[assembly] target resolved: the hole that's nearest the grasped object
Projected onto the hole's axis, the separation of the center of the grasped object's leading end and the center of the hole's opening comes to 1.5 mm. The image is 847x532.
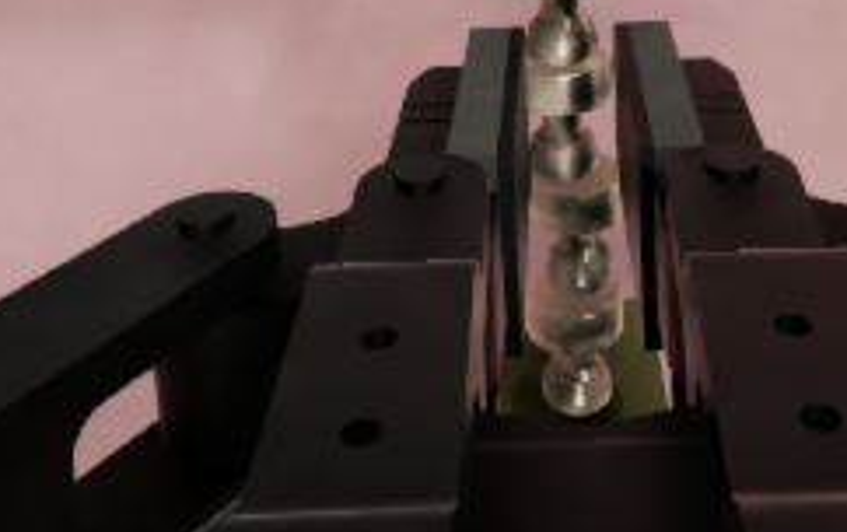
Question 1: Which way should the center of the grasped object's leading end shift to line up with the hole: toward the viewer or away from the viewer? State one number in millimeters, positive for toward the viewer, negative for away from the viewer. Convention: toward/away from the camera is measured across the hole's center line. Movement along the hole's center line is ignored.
0.1
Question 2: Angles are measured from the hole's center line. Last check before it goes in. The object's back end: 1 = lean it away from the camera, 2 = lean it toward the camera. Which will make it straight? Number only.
2
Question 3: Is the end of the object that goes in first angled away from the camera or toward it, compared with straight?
toward
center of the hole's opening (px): [565, 408]
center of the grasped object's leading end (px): [578, 398]
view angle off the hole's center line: 41 degrees
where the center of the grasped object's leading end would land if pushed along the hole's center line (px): [578, 407]
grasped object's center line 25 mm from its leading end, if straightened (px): [573, 254]
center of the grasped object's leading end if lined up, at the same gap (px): [564, 399]
